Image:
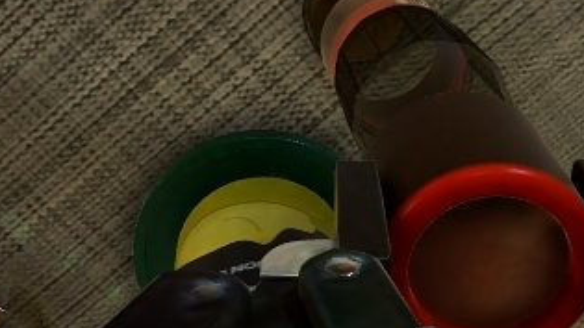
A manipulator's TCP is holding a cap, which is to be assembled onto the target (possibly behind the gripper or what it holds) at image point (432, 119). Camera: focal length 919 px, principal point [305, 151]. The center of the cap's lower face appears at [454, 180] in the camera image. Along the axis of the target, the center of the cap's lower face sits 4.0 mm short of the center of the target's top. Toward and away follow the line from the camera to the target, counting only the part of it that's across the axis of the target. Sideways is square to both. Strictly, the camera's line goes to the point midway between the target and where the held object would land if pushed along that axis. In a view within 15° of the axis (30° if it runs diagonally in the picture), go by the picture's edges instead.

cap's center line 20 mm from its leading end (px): [469, 227]
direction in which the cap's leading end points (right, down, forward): [0.01, -0.39, 0.92]
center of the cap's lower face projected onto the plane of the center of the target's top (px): [450, 173]
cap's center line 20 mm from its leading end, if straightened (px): [479, 222]
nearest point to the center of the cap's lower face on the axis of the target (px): [436, 126]
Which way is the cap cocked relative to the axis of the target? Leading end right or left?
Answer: right
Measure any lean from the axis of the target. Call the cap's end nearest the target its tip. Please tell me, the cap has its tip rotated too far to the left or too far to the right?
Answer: Too far to the right.
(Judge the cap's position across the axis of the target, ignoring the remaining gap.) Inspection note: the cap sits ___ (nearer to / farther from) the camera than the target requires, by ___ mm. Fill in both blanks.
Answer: Farther from, 12.4 mm
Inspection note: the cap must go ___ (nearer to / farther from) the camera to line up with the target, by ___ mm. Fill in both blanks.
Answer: Nearer to, 12.4 mm
